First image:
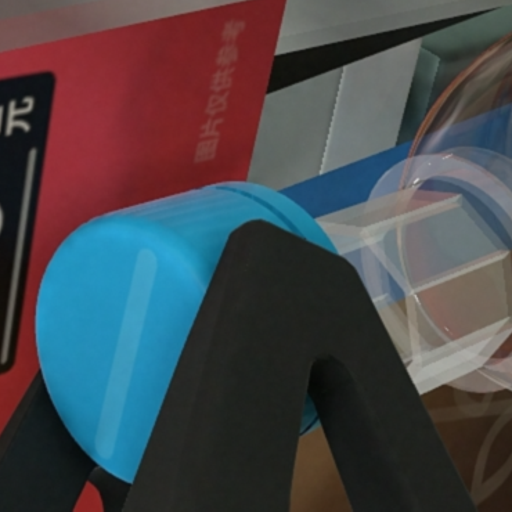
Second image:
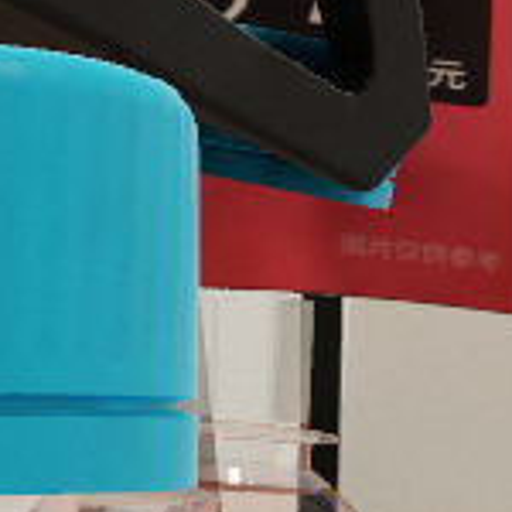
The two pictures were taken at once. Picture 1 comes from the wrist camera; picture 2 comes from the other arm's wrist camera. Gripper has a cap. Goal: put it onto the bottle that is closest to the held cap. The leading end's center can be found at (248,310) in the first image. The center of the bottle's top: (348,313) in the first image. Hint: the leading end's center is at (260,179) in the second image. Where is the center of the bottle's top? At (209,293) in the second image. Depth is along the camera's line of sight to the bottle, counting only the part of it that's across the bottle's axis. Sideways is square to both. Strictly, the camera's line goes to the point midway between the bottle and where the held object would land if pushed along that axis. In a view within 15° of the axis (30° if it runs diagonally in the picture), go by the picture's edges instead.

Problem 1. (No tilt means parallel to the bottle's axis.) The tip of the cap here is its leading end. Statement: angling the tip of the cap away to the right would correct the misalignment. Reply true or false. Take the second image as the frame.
true
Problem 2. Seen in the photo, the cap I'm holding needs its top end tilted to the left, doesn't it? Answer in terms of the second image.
Yes
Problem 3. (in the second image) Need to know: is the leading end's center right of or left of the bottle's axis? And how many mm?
5.6 mm right
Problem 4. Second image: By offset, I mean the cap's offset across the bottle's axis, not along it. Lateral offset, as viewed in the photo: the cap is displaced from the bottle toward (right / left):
Right
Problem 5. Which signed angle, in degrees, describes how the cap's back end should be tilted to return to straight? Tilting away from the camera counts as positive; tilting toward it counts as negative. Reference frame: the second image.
+10°
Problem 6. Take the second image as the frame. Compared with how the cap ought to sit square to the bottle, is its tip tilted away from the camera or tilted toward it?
Away from the camera
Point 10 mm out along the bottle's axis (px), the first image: (287,337)
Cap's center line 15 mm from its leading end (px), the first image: (160,343)
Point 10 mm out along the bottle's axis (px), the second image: (210,221)
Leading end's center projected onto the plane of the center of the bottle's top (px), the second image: (257,296)
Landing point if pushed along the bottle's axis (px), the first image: (352,272)
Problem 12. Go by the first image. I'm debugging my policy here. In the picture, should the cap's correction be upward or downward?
Downward
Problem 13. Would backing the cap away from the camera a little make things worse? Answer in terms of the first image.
No
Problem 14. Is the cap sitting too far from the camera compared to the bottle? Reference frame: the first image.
No
